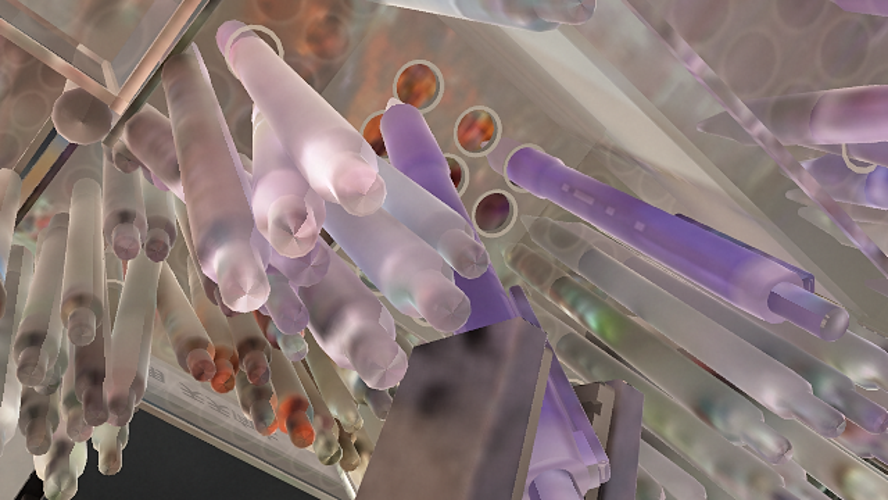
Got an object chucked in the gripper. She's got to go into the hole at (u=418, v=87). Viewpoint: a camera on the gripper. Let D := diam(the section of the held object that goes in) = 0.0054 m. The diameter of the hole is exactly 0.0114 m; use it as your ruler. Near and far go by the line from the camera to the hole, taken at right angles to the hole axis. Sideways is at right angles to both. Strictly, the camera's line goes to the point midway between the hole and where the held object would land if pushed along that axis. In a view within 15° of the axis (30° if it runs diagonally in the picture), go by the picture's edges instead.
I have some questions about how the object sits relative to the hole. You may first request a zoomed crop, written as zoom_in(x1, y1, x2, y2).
zoom_in(310, 10, 480, 180)
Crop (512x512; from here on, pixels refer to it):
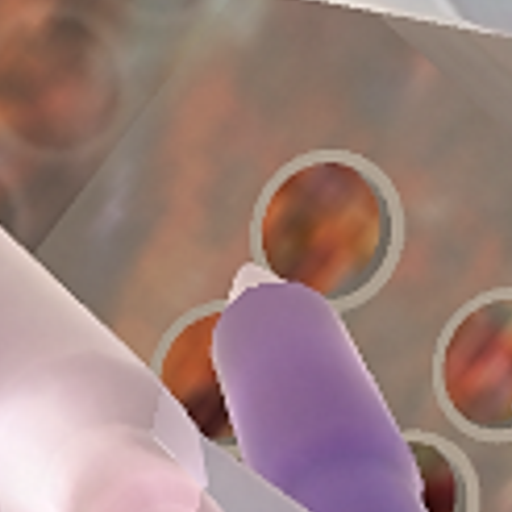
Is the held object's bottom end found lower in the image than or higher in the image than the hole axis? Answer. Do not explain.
Lower
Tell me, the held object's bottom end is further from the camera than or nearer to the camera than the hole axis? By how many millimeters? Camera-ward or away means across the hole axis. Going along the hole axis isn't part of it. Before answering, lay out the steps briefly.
Leading end at (247, 271), hole at (328, 232)
Gap along the axis ≈ 3.7 mm
Pushed straight in, it lands at (234, 263)
Its miss has a component of 70.7 px nearer to the camera
Scale that way ≈ 11.3 px/mm
Offset = 70.7 / 11.3 = 6.3 mm
Final answer: 6.3 mm nearer
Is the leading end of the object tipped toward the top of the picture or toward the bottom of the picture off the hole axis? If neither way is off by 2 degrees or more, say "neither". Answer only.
Up
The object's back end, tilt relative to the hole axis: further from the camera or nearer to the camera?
Nearer
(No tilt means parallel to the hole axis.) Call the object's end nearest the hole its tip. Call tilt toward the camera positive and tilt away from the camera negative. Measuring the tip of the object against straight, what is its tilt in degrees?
-3°
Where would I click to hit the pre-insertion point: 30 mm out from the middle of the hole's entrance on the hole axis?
(460, 294)
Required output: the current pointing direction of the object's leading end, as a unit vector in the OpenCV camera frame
[-0.19, -0.49, 0.85]
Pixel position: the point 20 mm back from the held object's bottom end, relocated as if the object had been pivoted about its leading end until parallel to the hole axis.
(327, 315)
